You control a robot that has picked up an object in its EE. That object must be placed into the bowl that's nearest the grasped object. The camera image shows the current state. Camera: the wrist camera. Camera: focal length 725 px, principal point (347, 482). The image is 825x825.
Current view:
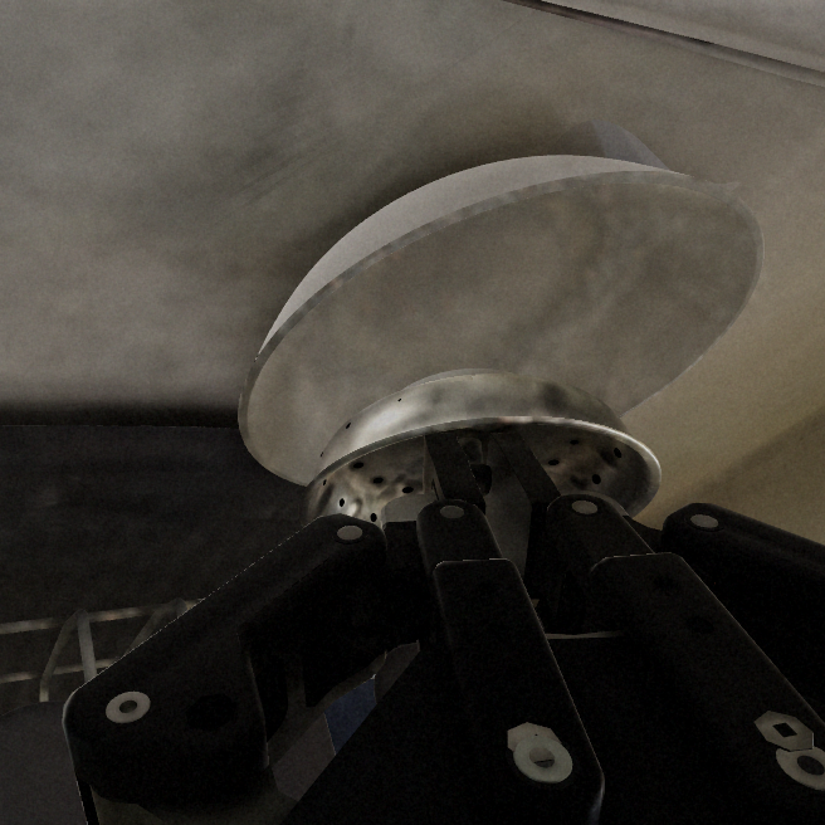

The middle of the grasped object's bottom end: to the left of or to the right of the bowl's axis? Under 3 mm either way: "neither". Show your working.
Leading end at (460, 414), bowl at (492, 378)
Gap along the axis ≈ 14.0 mm
Pushed straight in, it lands at (443, 365)
Its miss has a component of 41.2 px to the left
Scale that way ≈ 3.96 px/mm
Offset = 41.2 / 3.96 = 10.4 mm
Answer: Left
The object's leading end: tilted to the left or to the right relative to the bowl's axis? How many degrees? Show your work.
Leading end at (460, 414)
10 mm back along its center line: (465, 450)
If it were straight, that would be at (473, 450)
The difference has a component of 7.9 px to the left
At about 4.29 px/mm, that's 7.9 / 4.29 = 1.8 mm
Its rear end leans asin(1.8 / 10) = 10° that way, so its leading end points to the right
Answer: Right, 10°
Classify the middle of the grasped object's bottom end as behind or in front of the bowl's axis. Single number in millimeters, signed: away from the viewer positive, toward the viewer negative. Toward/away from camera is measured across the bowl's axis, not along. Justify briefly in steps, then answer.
Leading end at (460, 414), bowl at (492, 378)
Gap along the axis ≈ 14.0 mm
Pushed straight in, it lands at (443, 365)
Its miss has a component of 29.7 px toward the viewer
Scale that way ≈ 1.79 px/mm
Offset = 29.7 / 1.79 = 16.6 mm
Answer: -16.6
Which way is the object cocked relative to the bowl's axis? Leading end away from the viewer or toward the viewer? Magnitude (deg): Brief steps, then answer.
If it were straight, the object would be seen about 65° from end-on
It's seen about 59° from end-on
Its rear end leans 65 - 59 = 6° toward the viewer, so its leading end points away from the viewer
Answer: Away, 6°
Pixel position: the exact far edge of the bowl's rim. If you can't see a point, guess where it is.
(517, 458)
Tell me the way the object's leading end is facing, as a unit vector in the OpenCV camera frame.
[-0.04, -0.90, 0.44]
